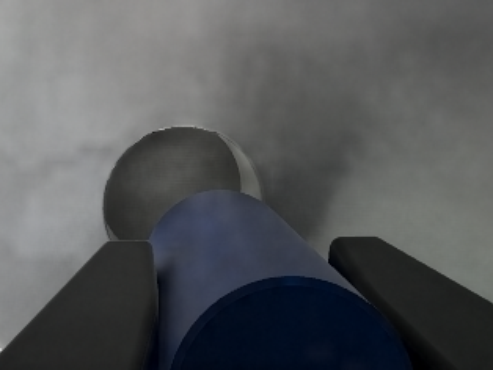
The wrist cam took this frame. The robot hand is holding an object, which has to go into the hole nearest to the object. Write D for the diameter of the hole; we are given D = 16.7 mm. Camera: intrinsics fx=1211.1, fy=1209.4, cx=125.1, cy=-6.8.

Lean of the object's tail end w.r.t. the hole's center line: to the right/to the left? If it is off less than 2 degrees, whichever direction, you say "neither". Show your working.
Leading end at [220, 267]
30 mm back along its center line: [255, 335]
If it were straight, that would be at [277, 346]
The difference has a component of 21.5 px to the left
At about 12.58 px/mm, that's 21.5 / 12.58 = 1.7 mm
Its tail end leans asin(1.7 / 30) = 3° that way, so its leading end points to the right
So: left

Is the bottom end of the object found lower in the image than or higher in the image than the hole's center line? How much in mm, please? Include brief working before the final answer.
Leading end at [220, 267], hole at [183, 206]
Gap along the axis ≈ 2.7 mm
Pushed straight in, it lands at [216, 261]
Its miss has a component of 55.8 px toward the bottom of the picture
Scale that way ≈ 9.49 px/mm
Offset = 55.8 / 9.49 = 5.9 mm
So: lower, 5.9 mm

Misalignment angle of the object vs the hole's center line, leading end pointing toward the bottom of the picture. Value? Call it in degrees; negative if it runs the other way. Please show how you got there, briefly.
Leading end at [220, 267]
30 mm back along its center line: [255, 335]
If it were straight, that would be at [277, 346]
The difference has a component of 11.5 px toward the top of the picture
At about 12.75 px/mm, that's 11.5 / 12.75 = 0.9 mm
Its tail end leans asin(0.9 / 30) = 2° that way, so its leading end points toward the bottom of the picture
So: 2

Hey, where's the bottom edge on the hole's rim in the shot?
[183, 287]

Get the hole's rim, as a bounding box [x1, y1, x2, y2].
[103, 126, 262, 286]

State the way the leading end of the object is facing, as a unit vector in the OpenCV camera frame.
[-0.01, 0.05, 1.00]

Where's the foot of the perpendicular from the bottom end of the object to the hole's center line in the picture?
[186, 210]
